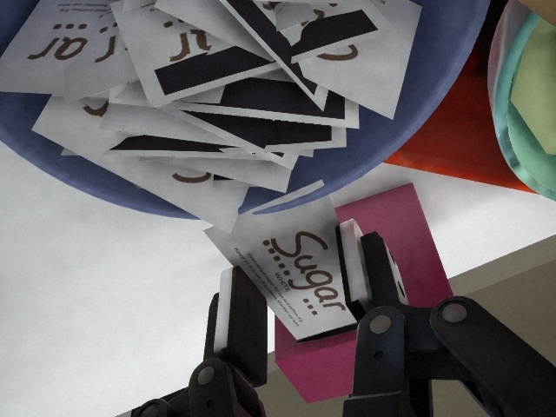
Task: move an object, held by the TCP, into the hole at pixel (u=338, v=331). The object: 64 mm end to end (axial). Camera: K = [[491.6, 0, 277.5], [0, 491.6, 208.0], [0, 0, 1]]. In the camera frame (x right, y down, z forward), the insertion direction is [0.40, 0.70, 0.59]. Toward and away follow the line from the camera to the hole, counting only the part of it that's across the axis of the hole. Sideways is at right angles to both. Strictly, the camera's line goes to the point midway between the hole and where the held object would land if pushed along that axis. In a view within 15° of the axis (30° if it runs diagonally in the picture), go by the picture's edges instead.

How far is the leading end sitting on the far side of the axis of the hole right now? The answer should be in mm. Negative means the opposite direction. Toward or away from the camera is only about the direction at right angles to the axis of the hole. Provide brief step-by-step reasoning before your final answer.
Leading end at [336, 328], hole at [338, 331]
Gap along the axis ≈ 10.8 mm
Pushed straight in, it lands at [345, 343]
Its miss has a component of 14.0 px closer to the camera
Scale that way ≈ 2.04 px/mm
Offset = 14.0 / 2.04 = 6.9 mm
Final answer: -6.9
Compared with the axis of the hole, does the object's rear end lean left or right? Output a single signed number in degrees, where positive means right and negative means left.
-1
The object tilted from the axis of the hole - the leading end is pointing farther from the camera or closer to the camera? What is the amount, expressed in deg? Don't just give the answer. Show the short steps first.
If it were straight, the object would be seen about 39° from end-on
It's seen about 43° from end-on
Its rear end leans 43 - 39 = 4° farther from the camera, so its leading end points closer to the camera
Final answer: closer, 4°
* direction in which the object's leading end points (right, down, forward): [0.44, 0.73, 0.53]
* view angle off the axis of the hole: 39°
